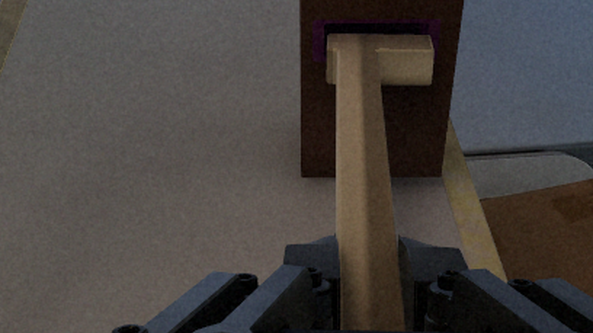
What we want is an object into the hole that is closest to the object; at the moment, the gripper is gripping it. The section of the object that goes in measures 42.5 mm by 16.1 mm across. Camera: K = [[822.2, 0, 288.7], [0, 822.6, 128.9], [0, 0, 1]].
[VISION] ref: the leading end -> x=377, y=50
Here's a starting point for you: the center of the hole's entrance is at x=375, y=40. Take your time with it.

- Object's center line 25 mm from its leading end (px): x=380, y=78
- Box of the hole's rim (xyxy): [323, 22, 429, 58]
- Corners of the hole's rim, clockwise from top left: x=324, y=23, x=429, y=22, x=425, y=57, x=323, y=58
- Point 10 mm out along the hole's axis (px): x=377, y=53
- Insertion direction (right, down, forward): [0.01, -0.61, 0.79]
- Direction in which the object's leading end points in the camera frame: [0.05, -0.51, 0.86]
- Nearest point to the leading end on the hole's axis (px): x=376, y=44

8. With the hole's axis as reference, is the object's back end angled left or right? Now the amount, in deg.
1° left

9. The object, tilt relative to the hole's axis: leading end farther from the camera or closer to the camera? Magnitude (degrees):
7° farther

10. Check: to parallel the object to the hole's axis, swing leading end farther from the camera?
No

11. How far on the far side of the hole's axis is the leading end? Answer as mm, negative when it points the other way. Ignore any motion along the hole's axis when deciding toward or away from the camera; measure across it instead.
3.4
